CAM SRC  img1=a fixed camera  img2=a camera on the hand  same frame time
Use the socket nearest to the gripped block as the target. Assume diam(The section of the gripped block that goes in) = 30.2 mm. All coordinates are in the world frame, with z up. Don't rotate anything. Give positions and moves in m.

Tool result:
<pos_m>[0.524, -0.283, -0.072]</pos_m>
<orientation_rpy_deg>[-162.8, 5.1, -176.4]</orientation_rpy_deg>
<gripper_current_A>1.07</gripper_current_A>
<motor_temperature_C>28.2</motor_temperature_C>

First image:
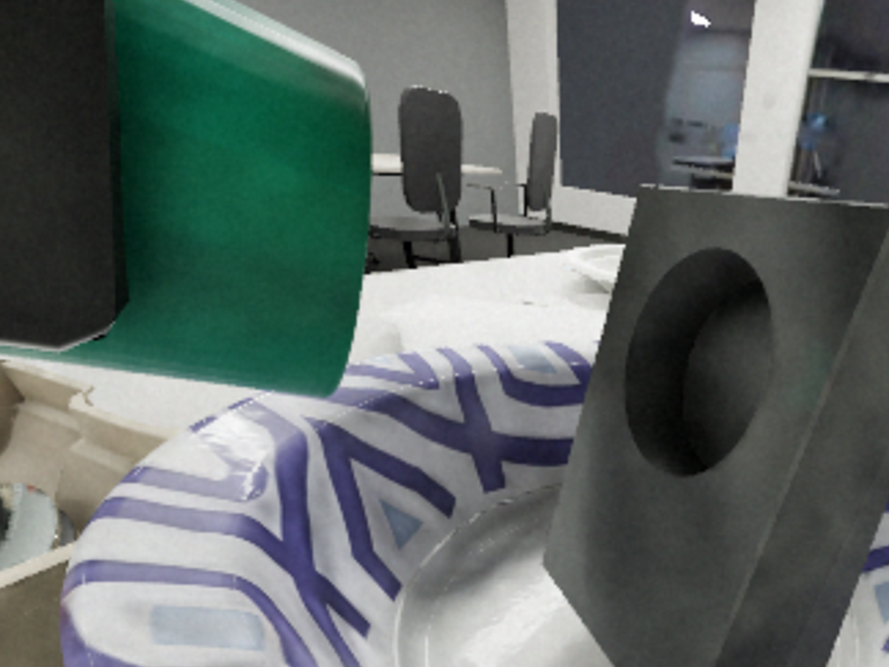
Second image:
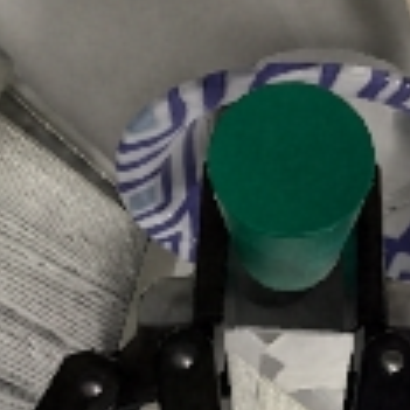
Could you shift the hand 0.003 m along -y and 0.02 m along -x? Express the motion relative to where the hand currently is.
[-0.020, -0.003, 0.000]
